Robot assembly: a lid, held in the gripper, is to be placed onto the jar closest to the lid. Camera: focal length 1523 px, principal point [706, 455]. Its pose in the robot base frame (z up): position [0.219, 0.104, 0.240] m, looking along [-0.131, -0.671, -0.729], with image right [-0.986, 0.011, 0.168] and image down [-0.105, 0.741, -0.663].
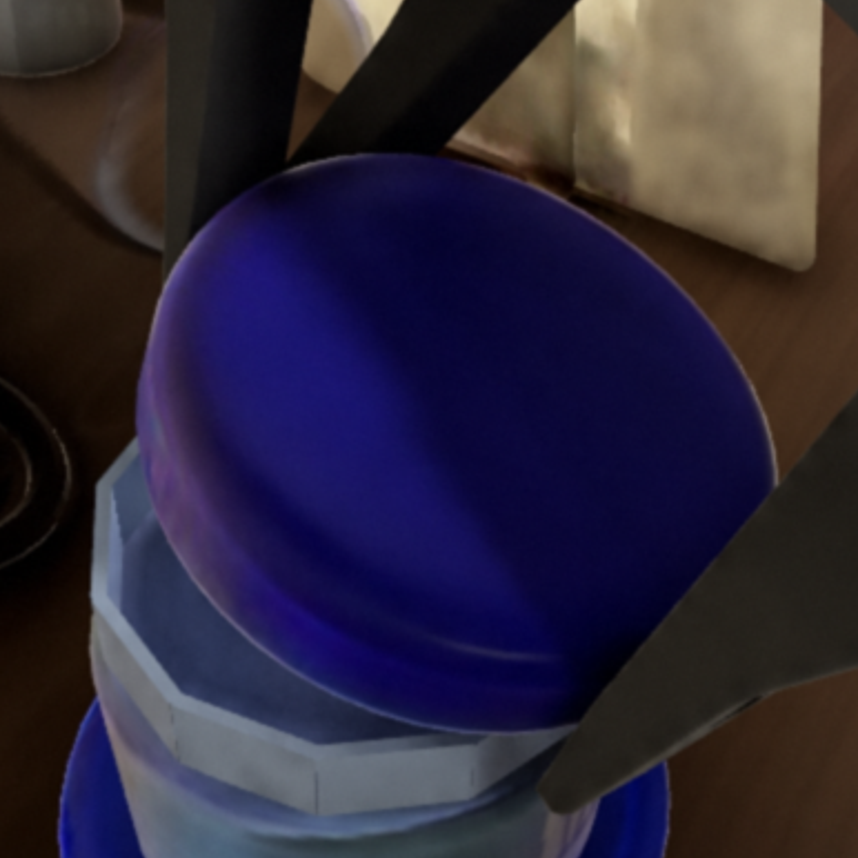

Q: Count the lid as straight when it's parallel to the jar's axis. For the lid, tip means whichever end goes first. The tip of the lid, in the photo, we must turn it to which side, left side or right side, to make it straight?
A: right

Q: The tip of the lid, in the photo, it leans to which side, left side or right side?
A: left

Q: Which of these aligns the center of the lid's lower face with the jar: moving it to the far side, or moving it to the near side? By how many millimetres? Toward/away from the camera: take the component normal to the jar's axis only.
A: 0 mm

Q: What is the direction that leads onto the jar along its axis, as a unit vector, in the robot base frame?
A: [0.00, 0.00, -1.00]

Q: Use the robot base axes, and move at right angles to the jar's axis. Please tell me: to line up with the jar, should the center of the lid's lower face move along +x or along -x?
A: +x

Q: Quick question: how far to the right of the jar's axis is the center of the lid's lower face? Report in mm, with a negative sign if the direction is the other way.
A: 8

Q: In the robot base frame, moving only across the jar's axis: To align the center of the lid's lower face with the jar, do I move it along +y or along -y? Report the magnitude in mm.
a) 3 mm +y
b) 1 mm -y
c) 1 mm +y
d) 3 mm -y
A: c
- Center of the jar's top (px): [374, 522]
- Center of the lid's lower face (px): [455, 468]
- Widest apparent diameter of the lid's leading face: 612 px
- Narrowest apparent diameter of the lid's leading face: 464 px
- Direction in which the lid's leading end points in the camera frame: [-0.41, 0.59, 0.70]
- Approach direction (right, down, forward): [-0.17, 0.66, 0.73]
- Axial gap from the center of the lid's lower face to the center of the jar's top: 8 mm
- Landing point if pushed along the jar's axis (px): [451, 523]
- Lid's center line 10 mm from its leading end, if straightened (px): [460, 396]
